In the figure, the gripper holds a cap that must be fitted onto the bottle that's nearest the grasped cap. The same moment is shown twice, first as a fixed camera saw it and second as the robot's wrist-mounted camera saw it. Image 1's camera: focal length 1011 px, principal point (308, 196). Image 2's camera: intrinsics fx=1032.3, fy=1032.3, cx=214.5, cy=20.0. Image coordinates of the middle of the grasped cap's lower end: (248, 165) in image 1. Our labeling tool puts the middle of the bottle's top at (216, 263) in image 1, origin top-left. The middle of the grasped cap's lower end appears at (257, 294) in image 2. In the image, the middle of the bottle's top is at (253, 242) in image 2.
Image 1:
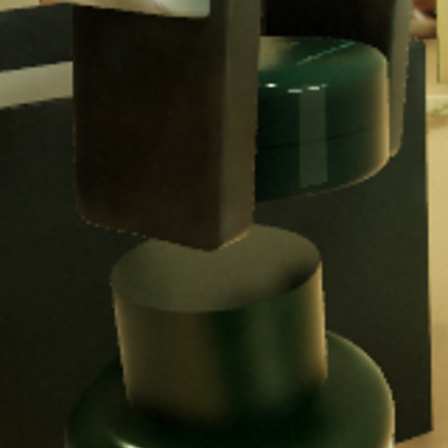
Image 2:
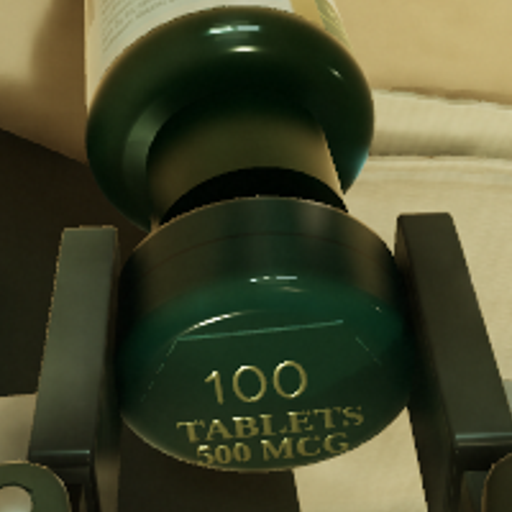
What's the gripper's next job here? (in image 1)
Tilt the cap's back end 5 deg to the near side, pivoting on its leading end. Move the cap 5.9 mm left and 2.1 mm to the far side. Then push it straight on.
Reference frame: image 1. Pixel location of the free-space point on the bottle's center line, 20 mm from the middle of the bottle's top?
(203, 133)
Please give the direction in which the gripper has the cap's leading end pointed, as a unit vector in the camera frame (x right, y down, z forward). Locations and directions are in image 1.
[0.05, 0.96, 0.27]
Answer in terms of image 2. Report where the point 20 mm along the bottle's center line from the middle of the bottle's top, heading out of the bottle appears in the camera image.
(274, 348)
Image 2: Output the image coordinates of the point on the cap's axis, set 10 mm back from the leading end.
(263, 355)
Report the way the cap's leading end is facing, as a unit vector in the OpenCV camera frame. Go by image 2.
[-0.04, -0.58, 0.81]
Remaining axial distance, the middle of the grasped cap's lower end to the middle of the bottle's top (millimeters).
15.4 mm
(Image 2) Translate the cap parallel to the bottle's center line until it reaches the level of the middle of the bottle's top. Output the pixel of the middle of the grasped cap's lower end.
(242, 215)
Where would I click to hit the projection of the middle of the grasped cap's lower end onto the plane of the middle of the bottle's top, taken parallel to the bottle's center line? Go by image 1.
(256, 265)
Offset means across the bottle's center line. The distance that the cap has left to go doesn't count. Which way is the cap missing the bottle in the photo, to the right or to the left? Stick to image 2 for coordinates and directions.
It's missing it to the left.
